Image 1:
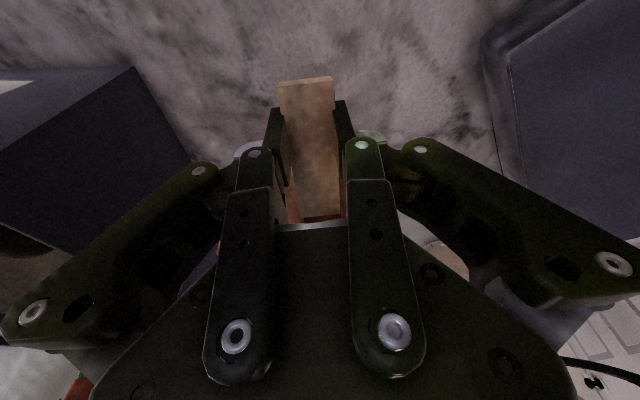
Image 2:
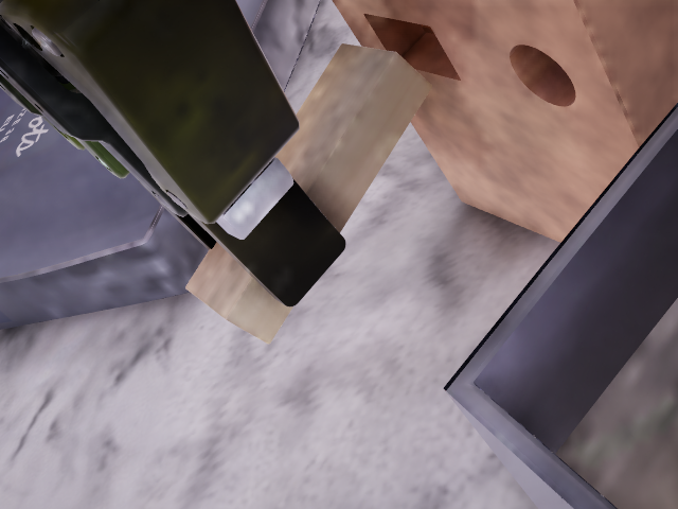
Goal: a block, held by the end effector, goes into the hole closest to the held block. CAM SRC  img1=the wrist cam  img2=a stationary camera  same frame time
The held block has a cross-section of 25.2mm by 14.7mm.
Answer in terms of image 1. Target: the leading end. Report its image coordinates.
(320, 209)

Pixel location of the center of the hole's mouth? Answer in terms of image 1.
(321, 214)

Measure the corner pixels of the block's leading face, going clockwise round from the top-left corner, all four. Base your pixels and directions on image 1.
(301, 204), (338, 200), (340, 214), (300, 218)

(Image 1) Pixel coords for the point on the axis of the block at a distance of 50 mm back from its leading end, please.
(311, 135)

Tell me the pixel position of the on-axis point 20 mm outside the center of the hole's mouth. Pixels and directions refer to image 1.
(319, 195)

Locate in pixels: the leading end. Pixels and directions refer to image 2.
(386, 63)

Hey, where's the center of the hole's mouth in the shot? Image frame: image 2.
(411, 46)

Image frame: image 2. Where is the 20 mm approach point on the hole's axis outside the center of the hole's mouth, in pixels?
(359, 100)

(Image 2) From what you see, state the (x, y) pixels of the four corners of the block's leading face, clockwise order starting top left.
(341, 42), (396, 51), (434, 86), (377, 74)

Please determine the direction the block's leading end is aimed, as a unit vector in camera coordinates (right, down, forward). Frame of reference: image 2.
[0.53, -0.84, 0.06]

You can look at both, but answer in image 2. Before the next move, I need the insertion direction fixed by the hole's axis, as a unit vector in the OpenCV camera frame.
[0.67, -0.72, 0.18]

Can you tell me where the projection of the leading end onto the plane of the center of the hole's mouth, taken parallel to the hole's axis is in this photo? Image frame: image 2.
(408, 41)

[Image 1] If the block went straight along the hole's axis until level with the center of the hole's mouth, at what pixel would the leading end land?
(321, 216)

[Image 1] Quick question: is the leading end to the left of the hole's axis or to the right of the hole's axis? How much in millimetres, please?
0 mm

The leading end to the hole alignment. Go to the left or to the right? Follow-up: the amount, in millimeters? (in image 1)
0 mm

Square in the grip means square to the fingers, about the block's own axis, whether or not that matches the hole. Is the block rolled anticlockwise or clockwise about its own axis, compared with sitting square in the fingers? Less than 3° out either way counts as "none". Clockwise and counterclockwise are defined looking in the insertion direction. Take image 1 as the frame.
none

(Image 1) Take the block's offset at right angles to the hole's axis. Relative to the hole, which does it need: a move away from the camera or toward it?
away

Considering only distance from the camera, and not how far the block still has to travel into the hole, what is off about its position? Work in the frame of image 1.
It is too close to the camera

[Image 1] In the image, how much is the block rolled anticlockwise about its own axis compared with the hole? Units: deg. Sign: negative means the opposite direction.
4

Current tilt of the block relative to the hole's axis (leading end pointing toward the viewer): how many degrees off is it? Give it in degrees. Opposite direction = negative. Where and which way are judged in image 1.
13

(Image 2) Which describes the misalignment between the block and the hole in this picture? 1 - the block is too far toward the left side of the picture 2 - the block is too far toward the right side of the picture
1

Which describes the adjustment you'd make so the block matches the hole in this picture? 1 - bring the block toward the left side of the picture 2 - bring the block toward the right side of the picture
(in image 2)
2
